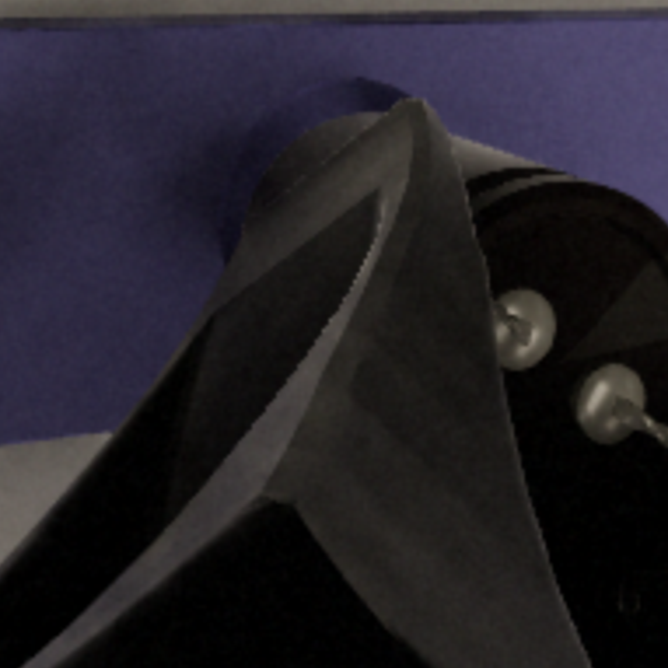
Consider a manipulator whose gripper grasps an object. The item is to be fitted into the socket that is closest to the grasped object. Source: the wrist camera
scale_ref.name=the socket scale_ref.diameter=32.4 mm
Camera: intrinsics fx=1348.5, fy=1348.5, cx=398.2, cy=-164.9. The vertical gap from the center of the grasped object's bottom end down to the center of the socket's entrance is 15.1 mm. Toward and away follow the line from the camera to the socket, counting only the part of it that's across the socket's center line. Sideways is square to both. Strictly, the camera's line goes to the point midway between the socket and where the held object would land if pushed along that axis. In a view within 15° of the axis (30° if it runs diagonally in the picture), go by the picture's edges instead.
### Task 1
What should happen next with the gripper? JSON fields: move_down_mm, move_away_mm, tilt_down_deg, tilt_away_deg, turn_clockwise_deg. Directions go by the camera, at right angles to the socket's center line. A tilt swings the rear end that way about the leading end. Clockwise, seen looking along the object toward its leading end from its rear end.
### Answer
{"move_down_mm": -2.1, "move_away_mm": 3.2, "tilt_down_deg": -1, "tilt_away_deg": 1, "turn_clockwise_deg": 0}
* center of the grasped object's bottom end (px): (360, 239)
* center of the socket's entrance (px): (345, 210)
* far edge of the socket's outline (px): (449, 266)
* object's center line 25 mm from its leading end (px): (446, 293)
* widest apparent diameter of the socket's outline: 271 px
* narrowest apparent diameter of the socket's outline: 241 px
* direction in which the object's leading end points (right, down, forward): [-0.36, 0.08, 0.93]
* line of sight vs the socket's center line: 23°
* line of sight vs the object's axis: 23°
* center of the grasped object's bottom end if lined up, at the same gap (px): (391, 234)
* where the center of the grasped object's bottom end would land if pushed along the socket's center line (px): (316, 214)
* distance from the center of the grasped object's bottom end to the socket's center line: 3.9 mm
